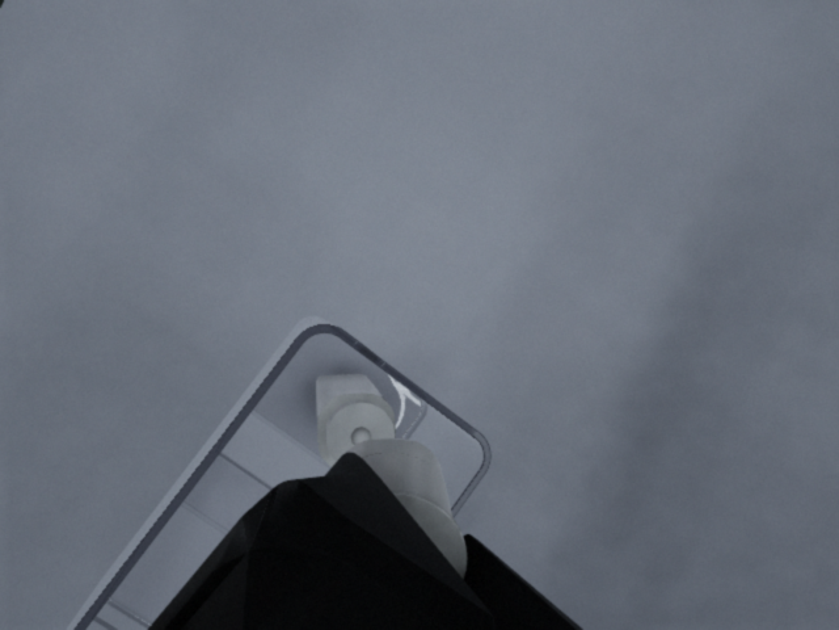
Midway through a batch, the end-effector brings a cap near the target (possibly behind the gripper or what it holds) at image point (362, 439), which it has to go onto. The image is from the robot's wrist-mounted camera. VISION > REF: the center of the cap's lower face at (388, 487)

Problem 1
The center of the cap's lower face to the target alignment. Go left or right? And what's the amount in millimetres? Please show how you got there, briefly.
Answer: Leading end at (388, 487), target at (362, 439)
Gap along the axis ≈ 41.3 mm
Pushed straight on, it lands at (367, 445)
Its miss has a component of 5.9 px right
Scale that way ≈ 3.67 px/mm
Offset = 5.9 / 3.67 = 1.6 mm
=> Left, 1.6 mm
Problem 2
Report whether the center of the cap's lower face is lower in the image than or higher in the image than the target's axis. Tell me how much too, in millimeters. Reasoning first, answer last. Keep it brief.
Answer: Leading end at (388, 487), target at (362, 439)
Gap along the axis ≈ 41.3 mm
Pushed straight on, it lands at (367, 445)
Its miss has a component of 5.8 px toward the bottom of the picture
Scale that way ≈ 3.66 px/mm
Offset = 5.8 / 3.66 = 1.6 mm
=> Lower, 1.6 mm
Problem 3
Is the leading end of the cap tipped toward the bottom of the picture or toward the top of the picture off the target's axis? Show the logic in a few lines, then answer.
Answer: Leading end at (388, 487)
10 mm back along its center line: (389, 513)
If it were straight, that would be at (395, 502)
The difference has a component of 11.4 px toward the bottom of the picture
At about 5.07 px/mm, that's 11.4 / 5.07 = 2.2 mm
Its tail end leans asin(2.2 / 10) = 13° that way, so its leading end points toward the top of the picture
=> Up
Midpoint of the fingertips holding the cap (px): (392, 520)
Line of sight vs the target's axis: 13 degrees
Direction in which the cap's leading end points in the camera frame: [-0.06, -0.25, 0.97]
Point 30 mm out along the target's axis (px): (374, 467)
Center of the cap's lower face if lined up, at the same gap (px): (381, 480)
